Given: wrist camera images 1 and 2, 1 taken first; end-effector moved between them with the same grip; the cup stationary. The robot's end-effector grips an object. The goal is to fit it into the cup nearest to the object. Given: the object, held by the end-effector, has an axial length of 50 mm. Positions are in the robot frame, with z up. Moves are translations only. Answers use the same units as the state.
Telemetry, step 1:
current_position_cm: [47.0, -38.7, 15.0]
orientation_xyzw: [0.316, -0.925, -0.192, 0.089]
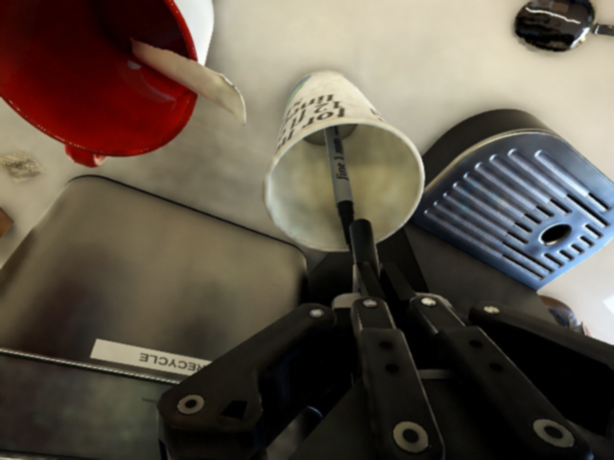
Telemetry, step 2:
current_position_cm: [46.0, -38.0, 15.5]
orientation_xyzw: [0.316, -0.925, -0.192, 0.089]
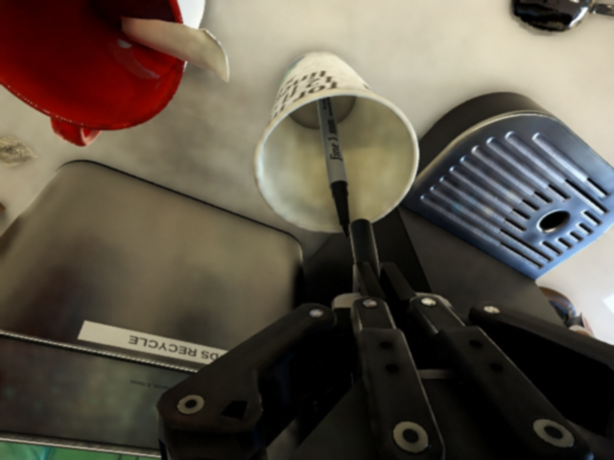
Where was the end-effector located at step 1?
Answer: [47.0, -38.7, 15.0]
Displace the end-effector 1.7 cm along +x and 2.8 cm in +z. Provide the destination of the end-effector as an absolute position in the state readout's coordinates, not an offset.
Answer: [47.7, -38.0, 18.3]
